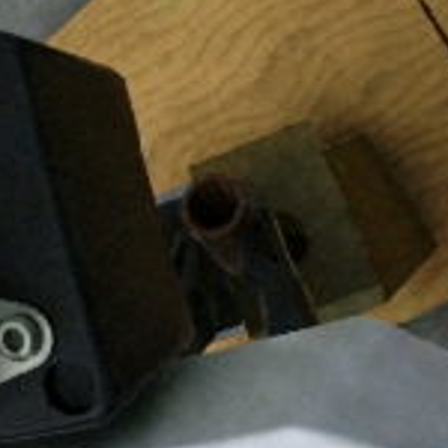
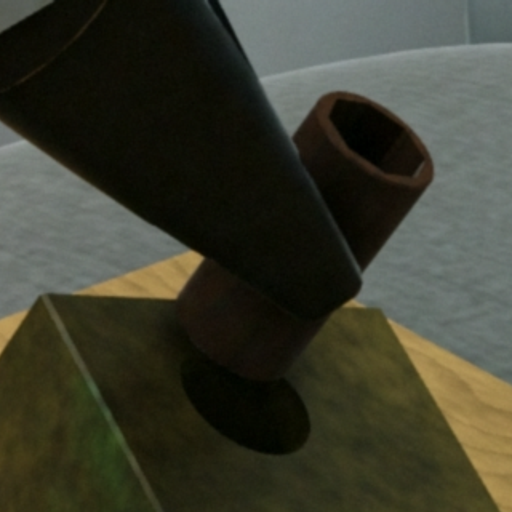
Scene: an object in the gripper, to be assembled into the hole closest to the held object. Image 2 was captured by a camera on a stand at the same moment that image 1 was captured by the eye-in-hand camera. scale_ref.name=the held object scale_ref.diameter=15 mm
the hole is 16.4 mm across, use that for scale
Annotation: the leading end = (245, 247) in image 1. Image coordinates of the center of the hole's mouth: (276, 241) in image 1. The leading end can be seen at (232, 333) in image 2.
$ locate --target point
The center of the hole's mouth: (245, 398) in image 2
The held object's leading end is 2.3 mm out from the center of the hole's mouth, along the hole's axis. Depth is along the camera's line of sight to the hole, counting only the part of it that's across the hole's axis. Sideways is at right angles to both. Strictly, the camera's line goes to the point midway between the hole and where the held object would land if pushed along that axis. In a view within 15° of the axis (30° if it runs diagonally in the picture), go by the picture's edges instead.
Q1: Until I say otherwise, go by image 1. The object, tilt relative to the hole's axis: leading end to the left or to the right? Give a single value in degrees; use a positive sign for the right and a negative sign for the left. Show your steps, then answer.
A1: Leading end at (245, 247)
30 mm back along its center line: (211, 204)
If it were straight, that would be at (218, 209)
The difference has a component of 6.6 px to the left
At about 4.49 px/mm, that's 6.6 / 4.49 = 1.5 mm
Its rear end leans asin(1.5 / 30) = 3° that way, so its leading end points to the right
Answer: 3

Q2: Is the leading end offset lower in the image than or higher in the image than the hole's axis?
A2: lower

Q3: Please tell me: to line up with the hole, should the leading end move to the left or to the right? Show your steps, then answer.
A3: Leading end at (245, 247), hole at (276, 241)
Gap along the axis ≈ 2.3 mm
Pushed straight in, it lands at (247, 250)
Its miss has a component of 29.5 px to the left
Scale that way ≈ 3.92 px/mm
Offset = 29.5 / 3.92 = 7.5 mm
Answer: right

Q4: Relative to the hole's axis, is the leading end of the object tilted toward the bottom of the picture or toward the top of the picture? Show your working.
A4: Leading end at (245, 247)
30 mm back along its center line: (211, 204)
If it were straight, that would be at (218, 209)
The difference has a component of 5.5 px toward the top of the picture
At about 4.33 px/mm, that's 5.5 / 4.33 = 1.3 mm
Its rear end leans asin(1.3 / 30) = 2° that way, so its leading end points toward the bottom of the picture
Answer: down
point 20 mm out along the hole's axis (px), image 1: (262, 217)
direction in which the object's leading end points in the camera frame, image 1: [0.24, 0.52, 0.82]
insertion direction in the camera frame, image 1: [0.19, 0.49, 0.85]
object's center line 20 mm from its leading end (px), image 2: (327, 205)
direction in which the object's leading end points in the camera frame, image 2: [-0.54, 0.66, 0.53]
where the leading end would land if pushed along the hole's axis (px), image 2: (222, 347)
